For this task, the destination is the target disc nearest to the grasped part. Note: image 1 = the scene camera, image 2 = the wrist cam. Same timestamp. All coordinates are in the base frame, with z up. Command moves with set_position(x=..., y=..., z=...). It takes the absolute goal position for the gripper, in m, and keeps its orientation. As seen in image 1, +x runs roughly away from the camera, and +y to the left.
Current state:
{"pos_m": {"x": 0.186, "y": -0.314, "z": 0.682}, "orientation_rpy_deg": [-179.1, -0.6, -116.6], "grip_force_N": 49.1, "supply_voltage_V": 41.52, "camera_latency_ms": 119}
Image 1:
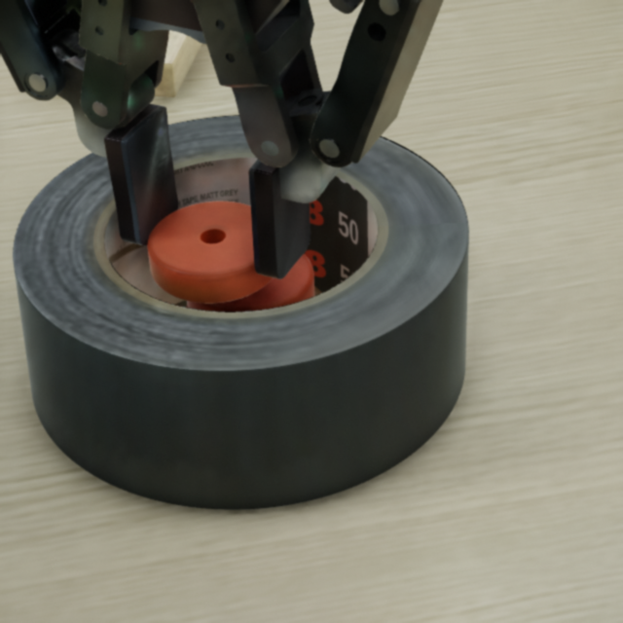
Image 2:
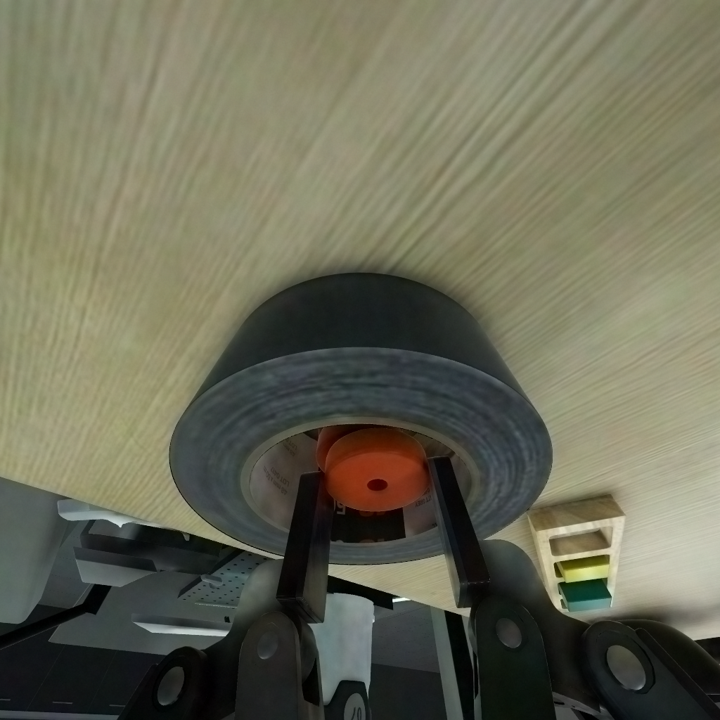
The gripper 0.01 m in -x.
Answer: set_position(x=0.176, y=-0.314, z=0.682)
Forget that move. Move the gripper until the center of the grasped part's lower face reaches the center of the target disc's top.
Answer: set_position(x=0.189, y=-0.323, z=0.677)
